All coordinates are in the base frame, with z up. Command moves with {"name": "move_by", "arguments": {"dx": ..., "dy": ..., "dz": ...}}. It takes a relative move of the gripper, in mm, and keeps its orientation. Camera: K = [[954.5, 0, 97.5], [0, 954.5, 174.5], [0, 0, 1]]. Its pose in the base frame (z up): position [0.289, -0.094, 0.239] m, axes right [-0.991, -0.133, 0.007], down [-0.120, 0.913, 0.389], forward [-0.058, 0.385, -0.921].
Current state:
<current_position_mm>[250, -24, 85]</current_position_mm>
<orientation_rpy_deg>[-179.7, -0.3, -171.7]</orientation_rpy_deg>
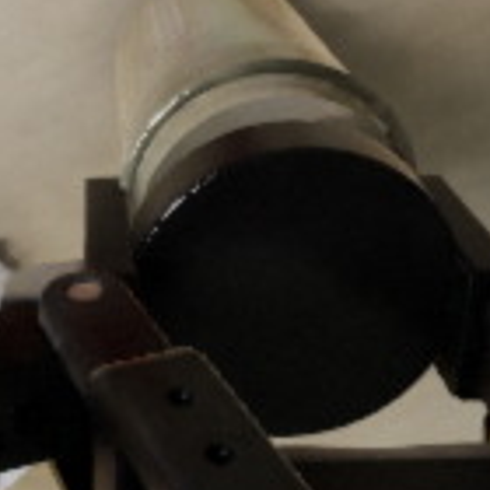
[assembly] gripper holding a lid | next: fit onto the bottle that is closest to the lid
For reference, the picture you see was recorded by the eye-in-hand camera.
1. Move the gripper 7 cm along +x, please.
{"name": "move_by", "arguments": {"dx": 70, "dy": 0, "dz": 0}}

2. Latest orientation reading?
[-179.7, -0.3, -171.7]

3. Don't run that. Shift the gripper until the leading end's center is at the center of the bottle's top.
{"name": "move_by", "arguments": {"dx": 1, "dy": -5, "dz": -4}}
